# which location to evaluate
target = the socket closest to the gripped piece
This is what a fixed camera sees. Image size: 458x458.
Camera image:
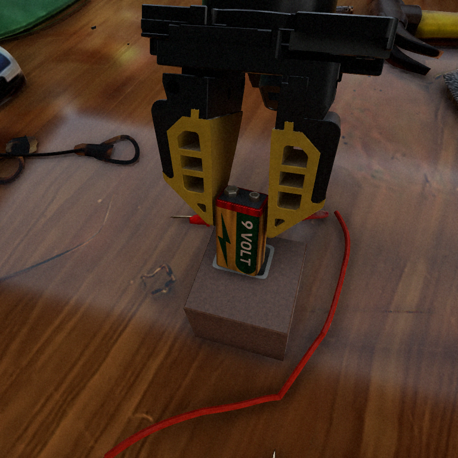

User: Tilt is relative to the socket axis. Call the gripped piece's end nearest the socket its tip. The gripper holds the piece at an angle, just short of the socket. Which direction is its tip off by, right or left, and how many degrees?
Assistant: Left, 4.8 degrees
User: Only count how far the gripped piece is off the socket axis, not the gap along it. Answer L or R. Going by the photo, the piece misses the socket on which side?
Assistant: L
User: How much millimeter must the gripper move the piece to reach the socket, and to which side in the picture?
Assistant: 2 mm to the right
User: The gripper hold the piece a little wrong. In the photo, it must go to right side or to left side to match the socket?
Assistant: Right side
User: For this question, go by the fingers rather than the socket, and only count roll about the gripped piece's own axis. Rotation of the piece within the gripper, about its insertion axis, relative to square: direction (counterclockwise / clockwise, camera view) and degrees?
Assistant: clockwise, 6.7°
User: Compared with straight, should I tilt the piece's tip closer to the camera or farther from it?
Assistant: Farther from the camera.
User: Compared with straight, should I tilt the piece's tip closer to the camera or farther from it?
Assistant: Farther from the camera.
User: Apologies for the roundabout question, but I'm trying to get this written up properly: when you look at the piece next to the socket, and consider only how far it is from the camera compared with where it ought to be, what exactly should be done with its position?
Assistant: Move it farther from the camera
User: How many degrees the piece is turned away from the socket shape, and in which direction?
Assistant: 6.5° clockwise
